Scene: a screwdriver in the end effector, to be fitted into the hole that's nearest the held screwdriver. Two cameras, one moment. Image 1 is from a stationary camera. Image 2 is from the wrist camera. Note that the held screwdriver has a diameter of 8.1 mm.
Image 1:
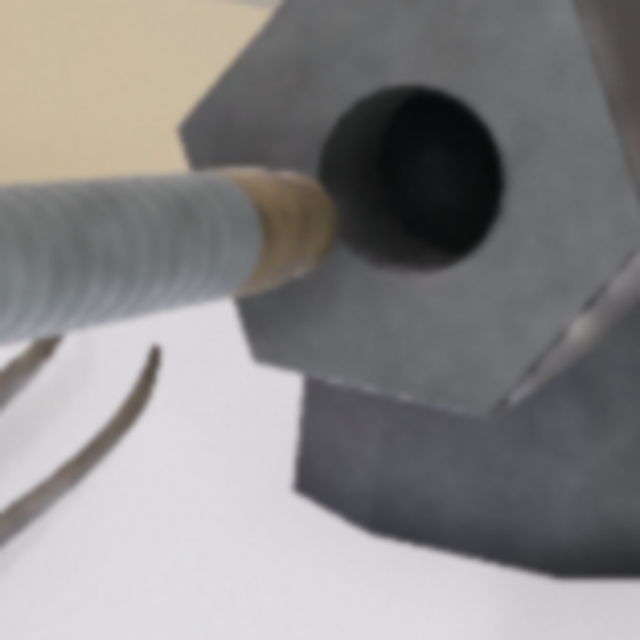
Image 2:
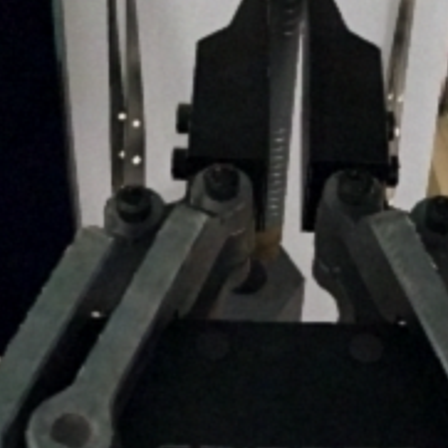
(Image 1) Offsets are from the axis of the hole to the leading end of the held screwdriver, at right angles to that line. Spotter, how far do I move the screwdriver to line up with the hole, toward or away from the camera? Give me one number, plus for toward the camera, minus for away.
+7.4 mm

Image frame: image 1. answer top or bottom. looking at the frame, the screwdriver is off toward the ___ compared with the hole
bottom

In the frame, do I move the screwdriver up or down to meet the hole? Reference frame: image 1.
up

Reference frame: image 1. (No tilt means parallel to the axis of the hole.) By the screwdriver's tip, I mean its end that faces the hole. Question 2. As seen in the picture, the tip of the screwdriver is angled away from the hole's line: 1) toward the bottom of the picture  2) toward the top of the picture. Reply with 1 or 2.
1

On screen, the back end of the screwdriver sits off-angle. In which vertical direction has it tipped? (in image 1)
Up

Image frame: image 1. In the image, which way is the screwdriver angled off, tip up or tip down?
Tip down
